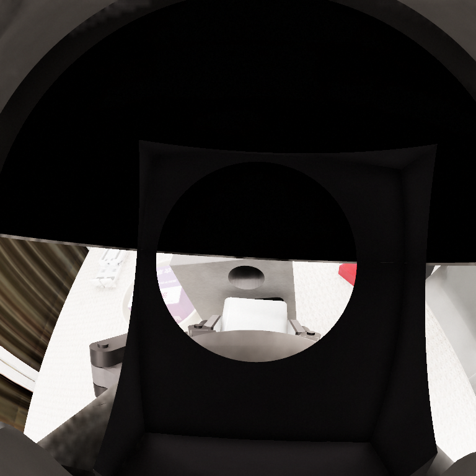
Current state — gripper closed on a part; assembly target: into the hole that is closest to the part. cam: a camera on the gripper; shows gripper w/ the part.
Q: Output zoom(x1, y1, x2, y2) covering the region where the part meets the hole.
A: zoom(190, 260, 330, 400)
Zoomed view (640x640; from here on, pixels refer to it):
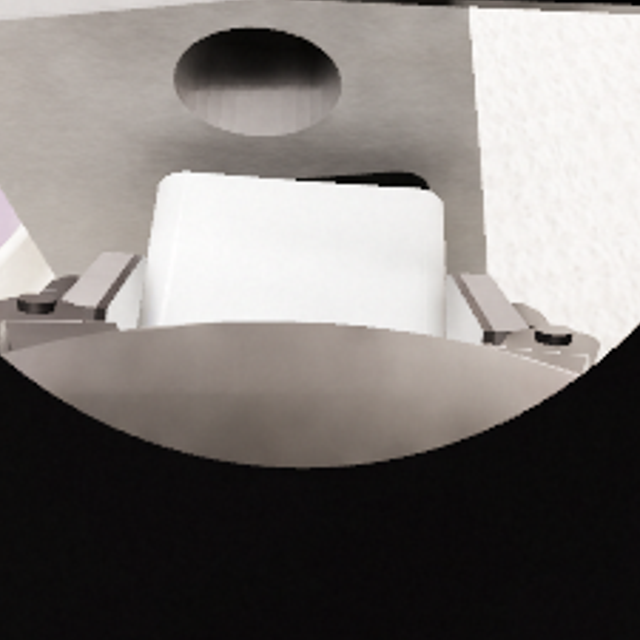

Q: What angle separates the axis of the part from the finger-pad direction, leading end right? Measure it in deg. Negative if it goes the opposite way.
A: 0

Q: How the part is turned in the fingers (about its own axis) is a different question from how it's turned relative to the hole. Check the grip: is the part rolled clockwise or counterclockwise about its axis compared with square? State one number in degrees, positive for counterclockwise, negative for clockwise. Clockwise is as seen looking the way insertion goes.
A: -1

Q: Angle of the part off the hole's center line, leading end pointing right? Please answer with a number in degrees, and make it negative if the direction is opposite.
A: 1

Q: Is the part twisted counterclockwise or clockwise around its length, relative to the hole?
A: clockwise

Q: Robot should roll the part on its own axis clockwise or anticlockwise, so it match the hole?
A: anticlockwise

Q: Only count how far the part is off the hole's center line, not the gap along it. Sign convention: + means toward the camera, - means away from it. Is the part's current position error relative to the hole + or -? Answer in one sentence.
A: The error is +.

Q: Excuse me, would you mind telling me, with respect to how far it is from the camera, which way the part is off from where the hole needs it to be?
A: Too near the camera

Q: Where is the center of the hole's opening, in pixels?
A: (298,220)

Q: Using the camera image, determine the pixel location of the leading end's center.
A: (298,220)

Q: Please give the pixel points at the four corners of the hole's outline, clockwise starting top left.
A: (150,187), (426,168), (437,249), (185,263)

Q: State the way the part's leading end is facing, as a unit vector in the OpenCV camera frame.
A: [0.10, -0.66, 0.75]

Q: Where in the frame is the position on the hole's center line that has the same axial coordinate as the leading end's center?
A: (296,248)

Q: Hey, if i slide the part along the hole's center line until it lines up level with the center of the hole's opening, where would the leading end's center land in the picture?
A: (299,192)
